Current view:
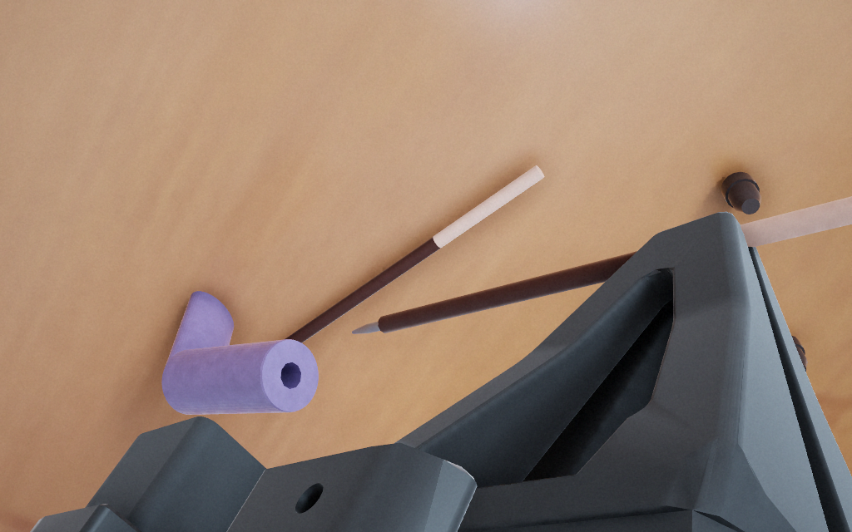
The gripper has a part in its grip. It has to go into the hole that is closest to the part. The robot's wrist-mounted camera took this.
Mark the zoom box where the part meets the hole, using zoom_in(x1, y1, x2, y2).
zoom_in(190, 220, 420, 450)
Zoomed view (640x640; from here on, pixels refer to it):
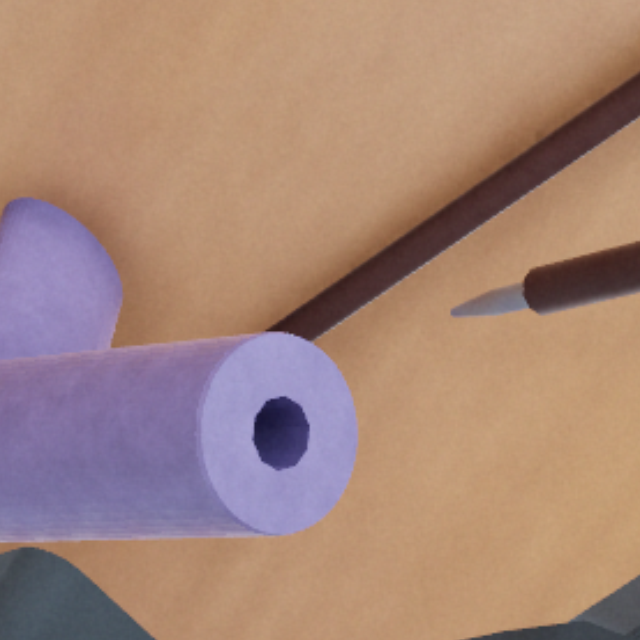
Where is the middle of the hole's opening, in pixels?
(281, 433)
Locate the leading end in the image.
(450, 313)
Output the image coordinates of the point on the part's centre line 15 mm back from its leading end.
(566, 284)
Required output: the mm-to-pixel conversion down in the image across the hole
11.9
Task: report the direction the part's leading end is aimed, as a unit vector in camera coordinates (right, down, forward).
[-0.66, 0.20, 0.73]
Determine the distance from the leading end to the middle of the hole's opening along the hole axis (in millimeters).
17.6
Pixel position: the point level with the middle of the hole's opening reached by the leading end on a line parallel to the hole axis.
(313, 327)
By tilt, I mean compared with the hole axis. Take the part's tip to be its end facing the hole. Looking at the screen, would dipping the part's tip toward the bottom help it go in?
No
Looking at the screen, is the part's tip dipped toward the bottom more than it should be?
Yes
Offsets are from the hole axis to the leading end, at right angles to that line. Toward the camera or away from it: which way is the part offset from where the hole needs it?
Away
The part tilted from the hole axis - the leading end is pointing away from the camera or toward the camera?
Away
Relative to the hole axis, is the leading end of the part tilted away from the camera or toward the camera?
Away
